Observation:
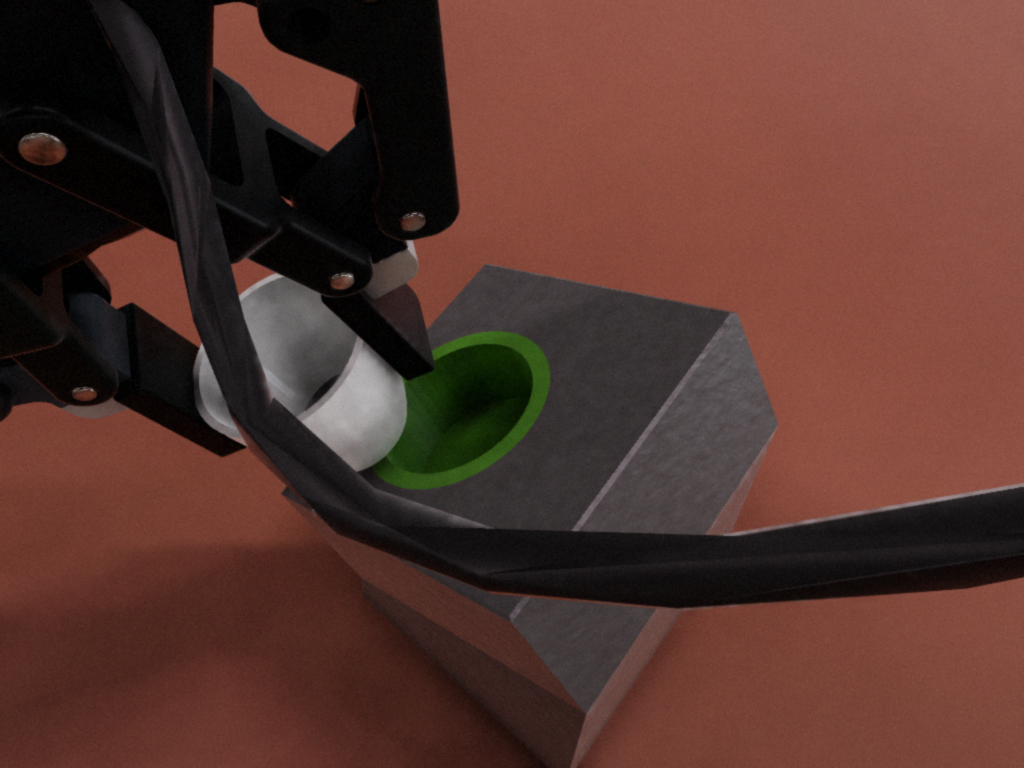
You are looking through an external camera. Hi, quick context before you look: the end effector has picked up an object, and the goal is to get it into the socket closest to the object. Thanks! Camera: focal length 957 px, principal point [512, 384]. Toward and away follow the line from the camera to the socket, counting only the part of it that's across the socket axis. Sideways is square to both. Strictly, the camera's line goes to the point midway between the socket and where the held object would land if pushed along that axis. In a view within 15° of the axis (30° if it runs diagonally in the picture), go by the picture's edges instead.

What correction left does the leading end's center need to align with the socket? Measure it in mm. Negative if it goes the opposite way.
-21.6
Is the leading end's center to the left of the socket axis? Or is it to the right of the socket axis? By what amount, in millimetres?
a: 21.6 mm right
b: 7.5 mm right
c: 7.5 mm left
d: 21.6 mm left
d
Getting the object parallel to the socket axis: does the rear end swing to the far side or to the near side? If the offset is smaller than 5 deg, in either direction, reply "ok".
Far side
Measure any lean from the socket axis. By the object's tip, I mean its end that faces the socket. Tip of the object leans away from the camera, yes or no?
Yes
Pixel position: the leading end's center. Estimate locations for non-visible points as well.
[358, 423]
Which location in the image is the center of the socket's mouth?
[455, 405]
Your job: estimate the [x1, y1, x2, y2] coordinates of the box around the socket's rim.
[380, 343, 532, 473]
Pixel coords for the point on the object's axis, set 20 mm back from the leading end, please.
[315, 384]
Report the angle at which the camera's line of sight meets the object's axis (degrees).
41
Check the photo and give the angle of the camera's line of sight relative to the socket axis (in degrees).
52
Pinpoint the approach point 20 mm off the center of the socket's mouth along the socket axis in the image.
[416, 350]
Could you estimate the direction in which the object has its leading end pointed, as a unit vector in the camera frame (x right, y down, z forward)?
[0.36, 0.48, 0.80]
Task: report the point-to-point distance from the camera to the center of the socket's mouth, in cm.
23.6 cm
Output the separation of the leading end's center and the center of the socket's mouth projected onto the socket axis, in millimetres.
7.5
